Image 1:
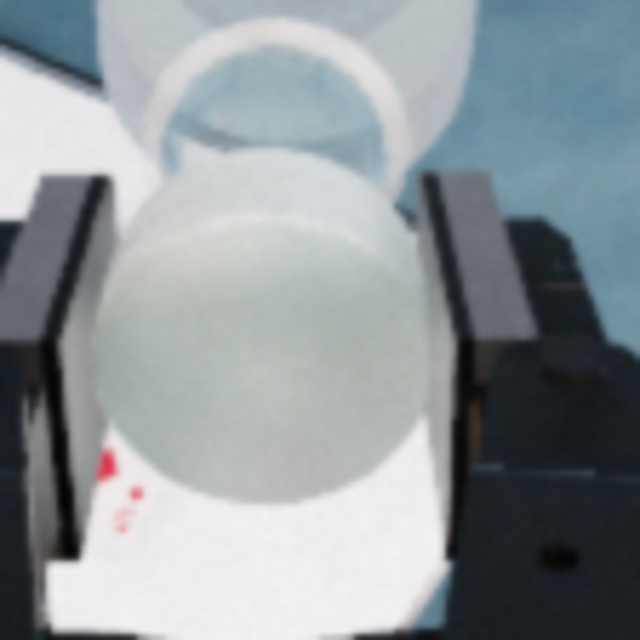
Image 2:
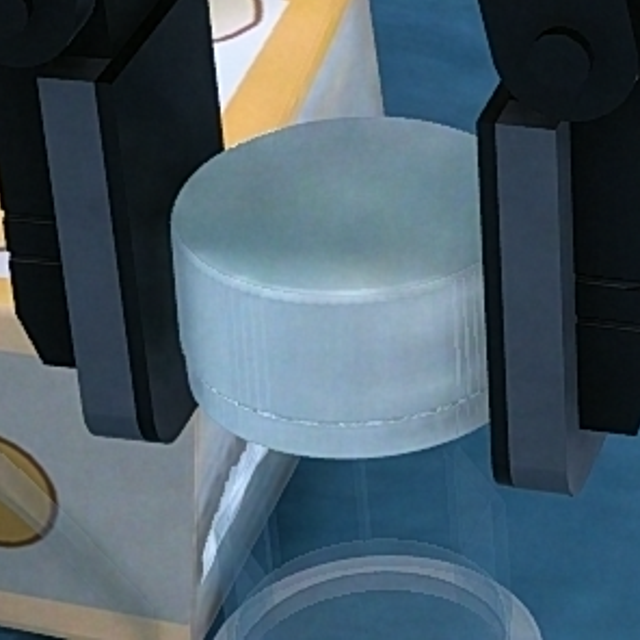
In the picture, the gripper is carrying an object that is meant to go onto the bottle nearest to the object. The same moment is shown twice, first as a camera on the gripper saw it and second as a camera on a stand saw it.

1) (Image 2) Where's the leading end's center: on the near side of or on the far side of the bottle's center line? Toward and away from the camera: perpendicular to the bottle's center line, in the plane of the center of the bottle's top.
Far side
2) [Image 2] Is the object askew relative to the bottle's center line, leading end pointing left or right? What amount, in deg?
Left, 1°
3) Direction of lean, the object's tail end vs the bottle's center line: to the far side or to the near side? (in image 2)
Far side
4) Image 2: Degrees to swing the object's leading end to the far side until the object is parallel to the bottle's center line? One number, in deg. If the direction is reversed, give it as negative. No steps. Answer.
+3
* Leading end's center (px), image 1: [267, 287]
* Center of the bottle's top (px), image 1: [271, 201]
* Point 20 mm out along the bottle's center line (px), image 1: [266, 278]
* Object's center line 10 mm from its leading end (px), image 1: [264, 336]
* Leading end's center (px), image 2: [362, 362]
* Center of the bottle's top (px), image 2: [360, 513]
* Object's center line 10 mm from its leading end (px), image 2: [356, 264]
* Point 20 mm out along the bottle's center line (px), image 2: [343, 329]
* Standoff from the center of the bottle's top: 13.9 mm
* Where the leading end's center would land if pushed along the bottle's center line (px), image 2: [373, 489]
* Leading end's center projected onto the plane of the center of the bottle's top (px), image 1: [270, 233]
